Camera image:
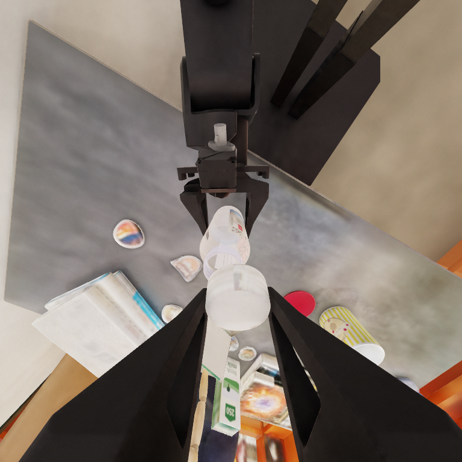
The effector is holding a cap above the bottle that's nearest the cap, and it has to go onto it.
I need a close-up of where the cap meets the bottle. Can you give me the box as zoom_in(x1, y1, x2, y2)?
zoom_in(180, 220, 300, 340)
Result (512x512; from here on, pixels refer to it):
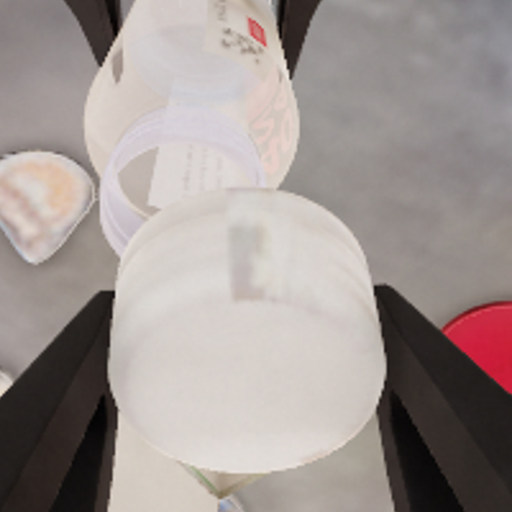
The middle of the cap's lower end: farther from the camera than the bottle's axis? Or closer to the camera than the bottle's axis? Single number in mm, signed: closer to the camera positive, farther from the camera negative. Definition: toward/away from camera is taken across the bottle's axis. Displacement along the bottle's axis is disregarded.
4.1
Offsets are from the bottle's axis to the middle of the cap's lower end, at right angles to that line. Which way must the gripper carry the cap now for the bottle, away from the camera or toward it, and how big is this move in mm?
Away from the camera, 4.1 mm.
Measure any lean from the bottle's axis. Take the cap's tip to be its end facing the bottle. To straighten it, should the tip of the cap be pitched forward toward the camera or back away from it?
The tip should be pitched back away from the camera.
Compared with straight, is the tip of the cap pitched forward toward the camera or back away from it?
The tip is pitched forward toward the camera.
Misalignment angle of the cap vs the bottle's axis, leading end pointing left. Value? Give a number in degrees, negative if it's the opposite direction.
0.8
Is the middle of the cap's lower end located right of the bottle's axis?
Yes
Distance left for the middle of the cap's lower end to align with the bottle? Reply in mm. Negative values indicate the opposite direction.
11.9
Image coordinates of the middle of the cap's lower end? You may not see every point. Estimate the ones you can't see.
(242, 283)
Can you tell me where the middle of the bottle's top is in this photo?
(182, 214)
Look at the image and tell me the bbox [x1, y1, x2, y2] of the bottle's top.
[98, 138, 264, 284]
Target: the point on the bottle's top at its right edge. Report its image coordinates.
(265, 217)
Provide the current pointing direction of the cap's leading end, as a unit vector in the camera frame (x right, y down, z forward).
[0.00, -0.42, 0.91]
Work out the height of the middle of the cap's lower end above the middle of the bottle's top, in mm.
26.8
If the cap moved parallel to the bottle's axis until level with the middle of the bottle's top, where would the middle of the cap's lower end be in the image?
(239, 199)
